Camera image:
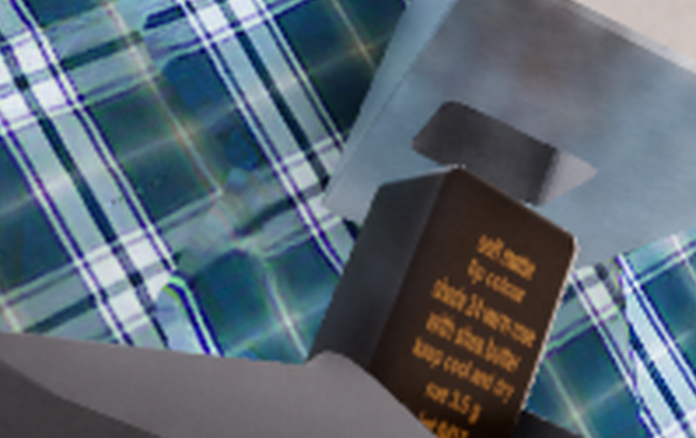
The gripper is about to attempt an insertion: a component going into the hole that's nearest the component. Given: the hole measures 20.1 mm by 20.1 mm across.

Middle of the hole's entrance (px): (497, 158)
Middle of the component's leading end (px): (478, 205)
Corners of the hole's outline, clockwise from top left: (448, 96), (603, 170), (537, 209), (405, 147)
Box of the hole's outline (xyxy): [405, 96, 603, 209]
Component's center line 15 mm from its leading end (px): (433, 322)
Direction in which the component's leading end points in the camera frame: [0.36, -0.89, 0.27]
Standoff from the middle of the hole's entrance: 7.9 mm
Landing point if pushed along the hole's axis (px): (500, 147)
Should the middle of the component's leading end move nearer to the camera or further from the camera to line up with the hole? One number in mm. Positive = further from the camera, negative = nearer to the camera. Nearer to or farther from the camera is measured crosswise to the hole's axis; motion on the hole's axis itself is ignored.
3.7
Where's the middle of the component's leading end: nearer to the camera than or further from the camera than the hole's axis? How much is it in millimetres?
3.7 mm nearer
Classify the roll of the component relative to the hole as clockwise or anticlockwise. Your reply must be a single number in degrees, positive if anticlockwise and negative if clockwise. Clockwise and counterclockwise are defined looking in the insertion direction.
-17.0
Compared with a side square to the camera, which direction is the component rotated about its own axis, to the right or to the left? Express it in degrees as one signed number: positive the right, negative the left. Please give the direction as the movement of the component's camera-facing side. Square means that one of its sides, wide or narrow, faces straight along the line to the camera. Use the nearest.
29.5
